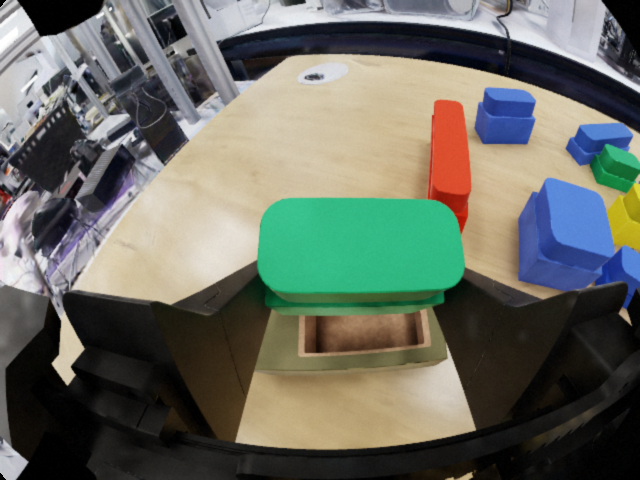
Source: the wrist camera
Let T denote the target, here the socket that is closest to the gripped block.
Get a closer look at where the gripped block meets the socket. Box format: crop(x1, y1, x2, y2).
crop(240, 170, 490, 420)
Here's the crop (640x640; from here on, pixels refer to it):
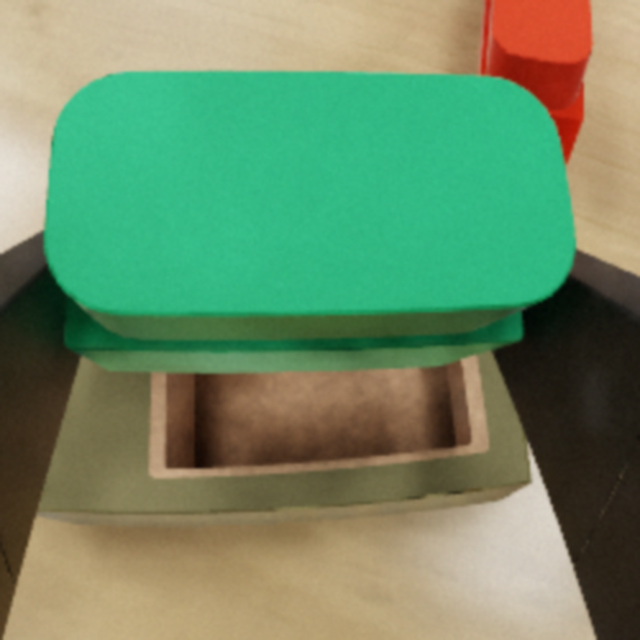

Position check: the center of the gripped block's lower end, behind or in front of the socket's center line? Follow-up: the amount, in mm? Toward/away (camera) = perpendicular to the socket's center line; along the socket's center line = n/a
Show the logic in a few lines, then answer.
Lower end at [276, 289], socket at [312, 382]
Gap along the axis ≈ 33.2 mm
Pushed straight in, it lands at [296, 343]
Its miss has a component of 42.5 px away from the viewer
Scale that way ≈ 4.14 px/mm
Offset = 42.5 / 4.14 = 10.3 mm
=> 10.3 mm behind

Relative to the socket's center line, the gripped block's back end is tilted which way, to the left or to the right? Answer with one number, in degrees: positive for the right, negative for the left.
8

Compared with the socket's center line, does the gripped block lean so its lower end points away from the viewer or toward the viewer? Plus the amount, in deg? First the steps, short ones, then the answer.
Lower end at [276, 289]
50 mm back along its center line: [312, 207]
If it were straight, that would be at [221, 136]
The difference has a component of 87.6 px toward the viewer
At about 6.84 px/mm, that's 87.6 / 6.84 = 12.8 mm
Its back end leans asin(12.8 / 50) = 15° that way, so its lower end points away from the viewer
=> 15° away

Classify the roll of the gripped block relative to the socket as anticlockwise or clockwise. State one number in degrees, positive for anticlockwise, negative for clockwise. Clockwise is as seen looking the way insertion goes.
-2

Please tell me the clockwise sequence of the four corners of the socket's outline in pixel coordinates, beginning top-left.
[167, 321], [451, 291], [472, 444], [164, 469]

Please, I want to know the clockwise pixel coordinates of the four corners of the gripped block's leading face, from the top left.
[112, 209], [431, 208], [442, 366], [106, 371]

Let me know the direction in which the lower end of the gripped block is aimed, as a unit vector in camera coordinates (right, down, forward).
[0.01, 0.34, 0.94]

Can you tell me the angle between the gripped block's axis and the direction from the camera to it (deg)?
12

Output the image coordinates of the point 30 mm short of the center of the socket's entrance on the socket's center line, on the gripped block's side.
[298, 342]

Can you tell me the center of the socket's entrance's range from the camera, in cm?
15.9 cm
